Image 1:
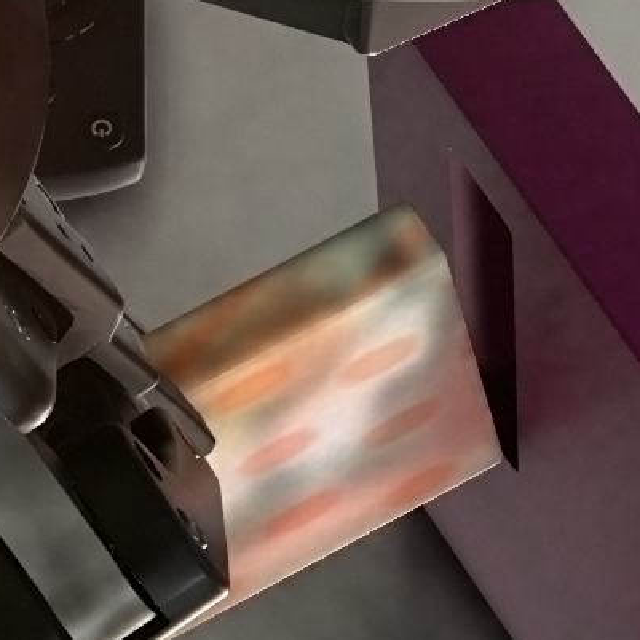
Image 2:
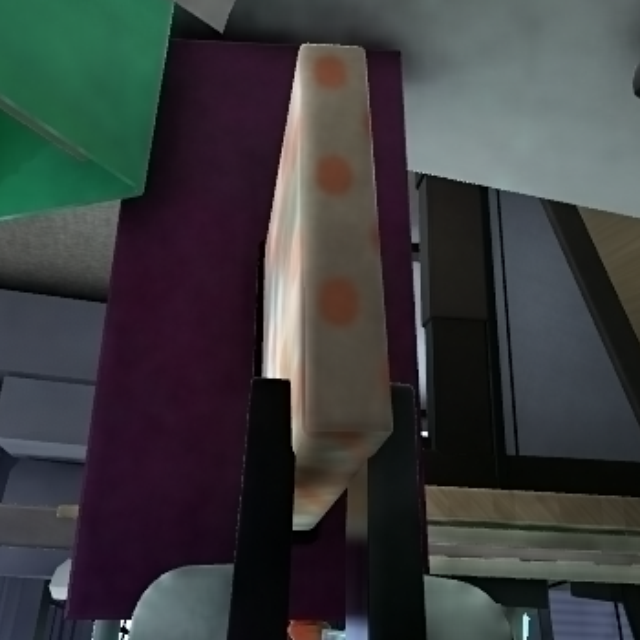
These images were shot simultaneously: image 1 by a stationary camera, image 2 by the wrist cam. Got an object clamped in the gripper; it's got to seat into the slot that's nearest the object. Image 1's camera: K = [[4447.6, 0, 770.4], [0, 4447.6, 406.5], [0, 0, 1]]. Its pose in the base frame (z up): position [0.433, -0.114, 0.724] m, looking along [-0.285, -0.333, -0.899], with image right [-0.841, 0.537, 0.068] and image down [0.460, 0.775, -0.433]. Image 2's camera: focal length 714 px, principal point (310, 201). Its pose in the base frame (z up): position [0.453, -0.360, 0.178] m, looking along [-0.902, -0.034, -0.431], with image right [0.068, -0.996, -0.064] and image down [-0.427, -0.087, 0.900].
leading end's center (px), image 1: (458, 333)
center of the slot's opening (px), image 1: (485, 317)
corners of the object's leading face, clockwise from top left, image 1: (406, 192), (448, 255), (507, 462), (468, 402)
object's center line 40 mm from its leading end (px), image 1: (219, 468)
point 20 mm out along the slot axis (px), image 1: (366, 379)
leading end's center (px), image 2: (287, 374)
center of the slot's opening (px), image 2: (287, 378)
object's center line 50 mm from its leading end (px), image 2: (306, 285)
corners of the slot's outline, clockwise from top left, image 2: (258, 238), (322, 241), (322, 545), (245, 544)
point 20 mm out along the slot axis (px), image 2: (291, 360)
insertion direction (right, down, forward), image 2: [-0.07, 0.43, 0.90]
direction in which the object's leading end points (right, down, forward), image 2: [-0.10, 0.53, 0.84]
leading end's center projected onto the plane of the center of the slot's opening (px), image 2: (286, 378)
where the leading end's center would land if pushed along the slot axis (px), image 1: (486, 318)
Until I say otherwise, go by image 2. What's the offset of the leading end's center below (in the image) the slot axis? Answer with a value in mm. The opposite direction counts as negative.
0.0
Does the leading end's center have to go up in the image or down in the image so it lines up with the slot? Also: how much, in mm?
0.0 mm
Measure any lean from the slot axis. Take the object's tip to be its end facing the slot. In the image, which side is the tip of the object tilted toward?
Left
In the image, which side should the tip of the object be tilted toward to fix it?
Right
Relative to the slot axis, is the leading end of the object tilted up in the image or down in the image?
down
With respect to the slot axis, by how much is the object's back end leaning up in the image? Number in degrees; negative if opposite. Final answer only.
7
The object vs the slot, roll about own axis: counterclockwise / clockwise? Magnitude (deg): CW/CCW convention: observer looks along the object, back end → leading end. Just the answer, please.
counterclockwise, 1°
